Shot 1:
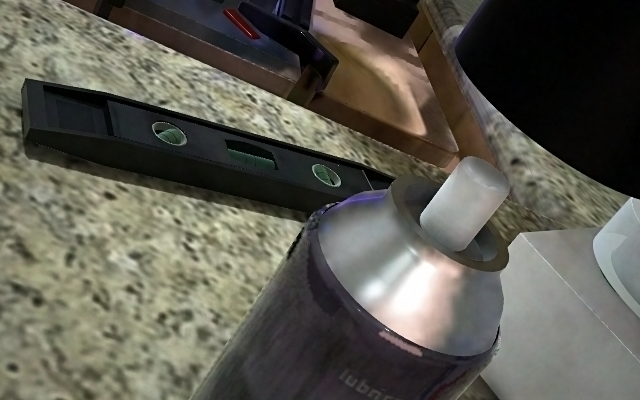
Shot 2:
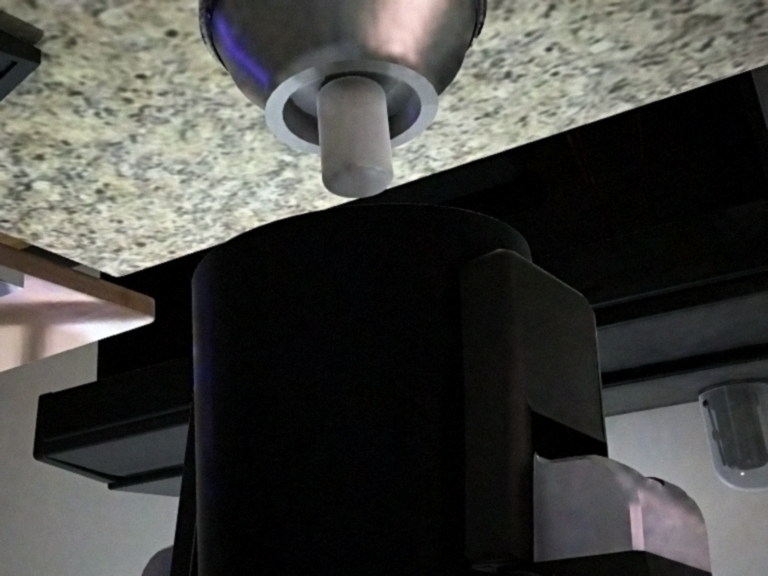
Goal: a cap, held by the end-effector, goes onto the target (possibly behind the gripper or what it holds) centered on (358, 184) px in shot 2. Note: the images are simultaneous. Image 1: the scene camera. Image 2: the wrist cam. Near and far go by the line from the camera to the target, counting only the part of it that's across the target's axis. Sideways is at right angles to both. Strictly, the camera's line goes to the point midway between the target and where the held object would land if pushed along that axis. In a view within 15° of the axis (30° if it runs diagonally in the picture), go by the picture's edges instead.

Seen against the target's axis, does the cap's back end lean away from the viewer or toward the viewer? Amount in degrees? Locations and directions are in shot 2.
0°

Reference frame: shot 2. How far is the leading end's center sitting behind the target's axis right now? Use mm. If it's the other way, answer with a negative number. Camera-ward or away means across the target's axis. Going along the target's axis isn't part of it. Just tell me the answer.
-5

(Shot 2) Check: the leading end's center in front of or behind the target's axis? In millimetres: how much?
5 mm in front
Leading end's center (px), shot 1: [563, 114]
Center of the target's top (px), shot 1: [488, 172]
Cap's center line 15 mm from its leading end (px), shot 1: [613, 51]
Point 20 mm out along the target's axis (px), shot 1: [548, 95]
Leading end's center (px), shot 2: [362, 278]
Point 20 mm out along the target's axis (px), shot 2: [368, 297]
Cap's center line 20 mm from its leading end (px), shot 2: [375, 406]
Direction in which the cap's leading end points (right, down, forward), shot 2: [-0.10, -0.93, 0.35]
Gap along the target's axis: 19 mm
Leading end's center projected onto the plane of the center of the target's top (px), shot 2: [353, 171]
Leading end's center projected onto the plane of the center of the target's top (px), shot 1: [507, 184]

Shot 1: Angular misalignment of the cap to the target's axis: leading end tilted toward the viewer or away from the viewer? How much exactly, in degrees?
0°

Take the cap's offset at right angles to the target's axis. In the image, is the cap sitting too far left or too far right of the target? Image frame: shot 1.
Right
